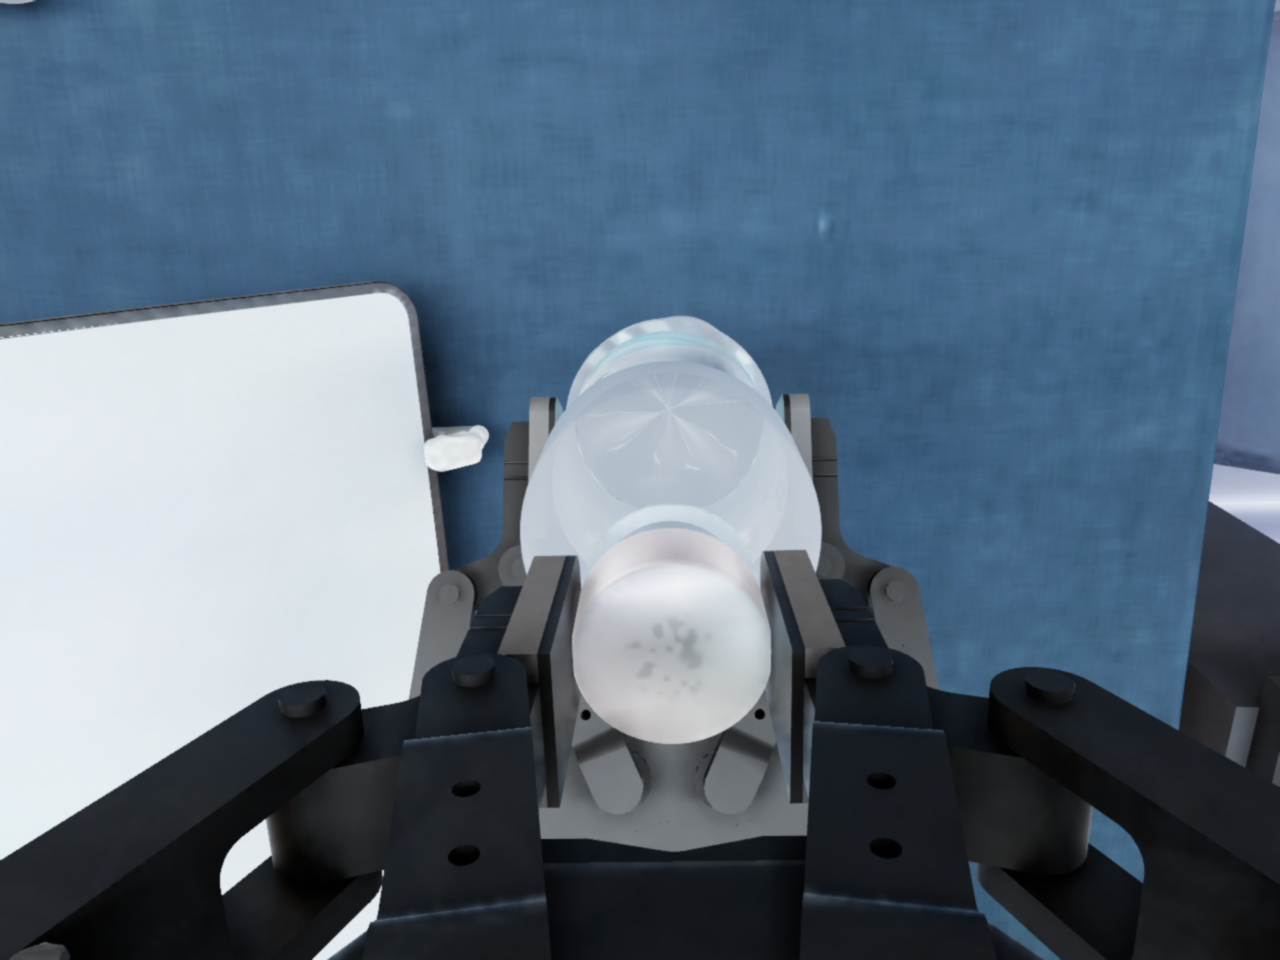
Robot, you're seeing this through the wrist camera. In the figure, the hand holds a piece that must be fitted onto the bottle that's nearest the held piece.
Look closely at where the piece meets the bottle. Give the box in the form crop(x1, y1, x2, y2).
crop(490, 350, 880, 740)
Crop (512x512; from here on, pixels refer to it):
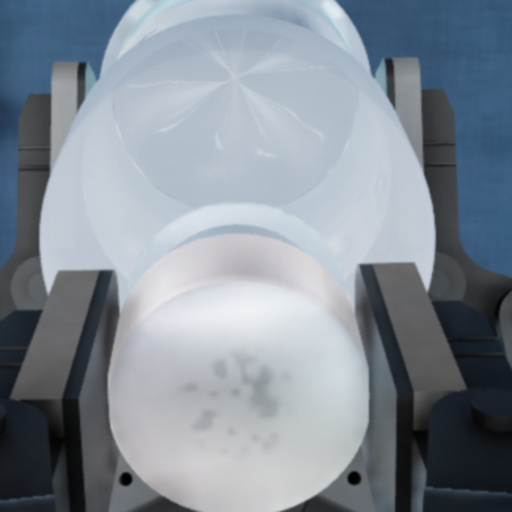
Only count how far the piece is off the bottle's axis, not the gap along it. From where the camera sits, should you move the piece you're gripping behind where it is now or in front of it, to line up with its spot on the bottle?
Behind
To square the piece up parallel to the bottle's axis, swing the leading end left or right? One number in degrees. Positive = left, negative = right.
-1
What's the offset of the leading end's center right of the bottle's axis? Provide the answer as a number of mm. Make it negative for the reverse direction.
0.0
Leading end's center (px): (237, 348)
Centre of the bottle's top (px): (237, 311)
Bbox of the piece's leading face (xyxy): [115, 233, 359, 457]
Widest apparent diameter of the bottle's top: 229 px
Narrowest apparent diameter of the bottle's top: 209 px
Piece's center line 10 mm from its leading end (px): (238, 384)
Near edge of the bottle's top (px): (236, 202)
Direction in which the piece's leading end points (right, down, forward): [0.02, -0.29, 0.96]
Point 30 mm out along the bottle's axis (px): (238, 415)
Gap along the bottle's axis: 17.9 mm
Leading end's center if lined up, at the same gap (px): (237, 369)
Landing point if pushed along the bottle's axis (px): (236, 292)
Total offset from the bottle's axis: 2.8 mm
